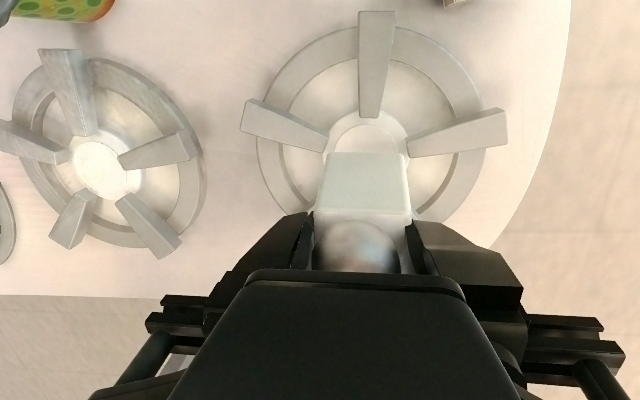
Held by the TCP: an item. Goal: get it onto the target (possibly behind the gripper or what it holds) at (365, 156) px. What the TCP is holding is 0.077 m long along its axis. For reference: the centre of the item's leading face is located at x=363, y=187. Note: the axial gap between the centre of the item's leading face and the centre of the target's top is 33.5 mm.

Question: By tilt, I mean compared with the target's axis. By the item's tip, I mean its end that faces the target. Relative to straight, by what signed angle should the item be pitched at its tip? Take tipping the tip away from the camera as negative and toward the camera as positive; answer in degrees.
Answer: +2°

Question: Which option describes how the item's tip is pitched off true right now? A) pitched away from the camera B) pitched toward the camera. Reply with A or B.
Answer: A

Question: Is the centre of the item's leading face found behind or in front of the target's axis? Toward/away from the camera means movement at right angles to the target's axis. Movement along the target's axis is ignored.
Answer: behind

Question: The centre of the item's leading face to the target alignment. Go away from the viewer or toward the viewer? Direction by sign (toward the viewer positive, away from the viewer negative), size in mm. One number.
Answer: +4.7

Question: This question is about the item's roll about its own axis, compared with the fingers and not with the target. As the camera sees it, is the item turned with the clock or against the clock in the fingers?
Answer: with
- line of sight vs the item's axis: 21 degrees
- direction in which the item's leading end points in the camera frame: [0.14, -0.40, 0.91]
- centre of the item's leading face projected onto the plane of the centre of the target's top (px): x=364, y=164
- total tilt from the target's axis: 2 degrees
